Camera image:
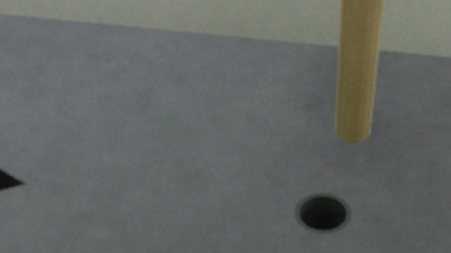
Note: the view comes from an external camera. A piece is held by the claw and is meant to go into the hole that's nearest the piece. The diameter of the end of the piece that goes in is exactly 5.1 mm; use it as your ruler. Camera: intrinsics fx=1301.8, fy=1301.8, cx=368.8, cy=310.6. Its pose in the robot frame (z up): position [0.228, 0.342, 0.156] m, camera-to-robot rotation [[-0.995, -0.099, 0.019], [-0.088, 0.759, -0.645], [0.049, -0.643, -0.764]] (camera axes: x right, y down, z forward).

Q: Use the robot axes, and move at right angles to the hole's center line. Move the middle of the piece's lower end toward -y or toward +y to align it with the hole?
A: +y
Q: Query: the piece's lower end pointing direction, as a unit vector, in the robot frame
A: [0.03, -0.21, -0.98]
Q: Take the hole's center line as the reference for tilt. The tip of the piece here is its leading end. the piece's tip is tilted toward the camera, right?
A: no
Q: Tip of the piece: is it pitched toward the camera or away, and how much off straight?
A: Away, 12°
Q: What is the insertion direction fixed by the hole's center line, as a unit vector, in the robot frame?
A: [0.00, 0.00, -1.00]
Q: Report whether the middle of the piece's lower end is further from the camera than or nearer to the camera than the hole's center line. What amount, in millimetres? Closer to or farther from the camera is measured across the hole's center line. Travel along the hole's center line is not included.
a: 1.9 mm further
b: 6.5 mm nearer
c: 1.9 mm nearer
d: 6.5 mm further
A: d
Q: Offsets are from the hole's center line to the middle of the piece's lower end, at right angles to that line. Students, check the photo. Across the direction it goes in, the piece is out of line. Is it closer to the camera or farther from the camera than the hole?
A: Farther
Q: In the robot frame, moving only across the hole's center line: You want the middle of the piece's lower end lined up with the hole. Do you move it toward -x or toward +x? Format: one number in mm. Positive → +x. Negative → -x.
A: +3.1
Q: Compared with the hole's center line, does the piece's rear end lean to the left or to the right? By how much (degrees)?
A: 1° right
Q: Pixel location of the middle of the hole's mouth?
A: [323, 213]
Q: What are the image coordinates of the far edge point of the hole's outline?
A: [324, 196]
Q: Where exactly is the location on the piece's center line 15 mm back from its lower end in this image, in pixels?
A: [357, 62]
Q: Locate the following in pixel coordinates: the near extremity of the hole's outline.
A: [322, 230]
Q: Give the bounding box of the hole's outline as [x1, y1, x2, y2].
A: [299, 196, 346, 230]
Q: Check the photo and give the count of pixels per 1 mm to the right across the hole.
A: 7.1
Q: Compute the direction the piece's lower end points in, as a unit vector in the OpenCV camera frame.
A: [-0.06, 0.47, 0.88]
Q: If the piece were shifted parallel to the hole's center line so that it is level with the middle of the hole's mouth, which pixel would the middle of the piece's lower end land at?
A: [349, 181]
